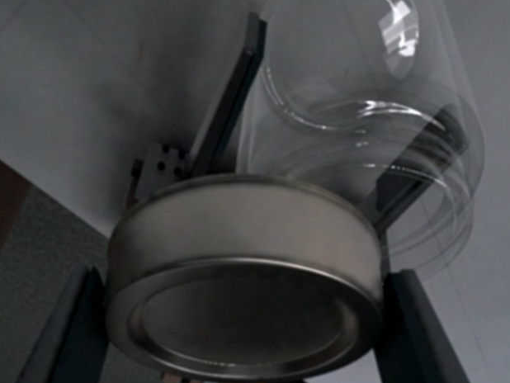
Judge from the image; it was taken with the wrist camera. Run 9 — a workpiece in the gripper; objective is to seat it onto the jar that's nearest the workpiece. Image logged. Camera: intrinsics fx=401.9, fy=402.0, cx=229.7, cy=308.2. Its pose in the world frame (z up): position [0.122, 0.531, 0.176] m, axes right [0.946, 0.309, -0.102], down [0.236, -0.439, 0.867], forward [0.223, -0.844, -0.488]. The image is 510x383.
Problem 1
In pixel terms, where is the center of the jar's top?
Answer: (354, 247)
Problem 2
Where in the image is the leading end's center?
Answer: (242, 274)
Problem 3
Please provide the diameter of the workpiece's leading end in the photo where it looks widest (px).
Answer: 272 px
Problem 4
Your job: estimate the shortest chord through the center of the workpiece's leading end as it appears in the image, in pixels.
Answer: 160 px
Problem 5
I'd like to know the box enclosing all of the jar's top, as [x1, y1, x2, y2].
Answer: [252, 164, 472, 300]
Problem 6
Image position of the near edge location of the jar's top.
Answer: (372, 162)
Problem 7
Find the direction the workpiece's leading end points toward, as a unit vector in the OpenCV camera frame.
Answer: [0.03, -0.87, 0.49]
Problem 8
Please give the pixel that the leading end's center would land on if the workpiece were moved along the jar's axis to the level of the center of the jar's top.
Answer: (246, 238)
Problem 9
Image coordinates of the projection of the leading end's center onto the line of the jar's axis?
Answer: (356, 283)
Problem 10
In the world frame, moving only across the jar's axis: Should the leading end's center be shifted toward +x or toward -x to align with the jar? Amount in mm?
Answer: +x, 30.3 mm
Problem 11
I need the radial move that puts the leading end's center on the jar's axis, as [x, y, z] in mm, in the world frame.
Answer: [30.3, 9.9, 0.0]
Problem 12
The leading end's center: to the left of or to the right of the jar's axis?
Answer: Left
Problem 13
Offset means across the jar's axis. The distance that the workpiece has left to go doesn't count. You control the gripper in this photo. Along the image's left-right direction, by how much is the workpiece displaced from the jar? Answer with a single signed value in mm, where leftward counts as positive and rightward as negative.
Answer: +31.6 mm
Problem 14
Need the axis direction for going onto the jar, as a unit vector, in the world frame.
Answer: [0.00, 0.00, -1.00]
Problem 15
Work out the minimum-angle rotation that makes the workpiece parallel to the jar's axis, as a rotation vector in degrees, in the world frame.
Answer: [1, -4, 0]
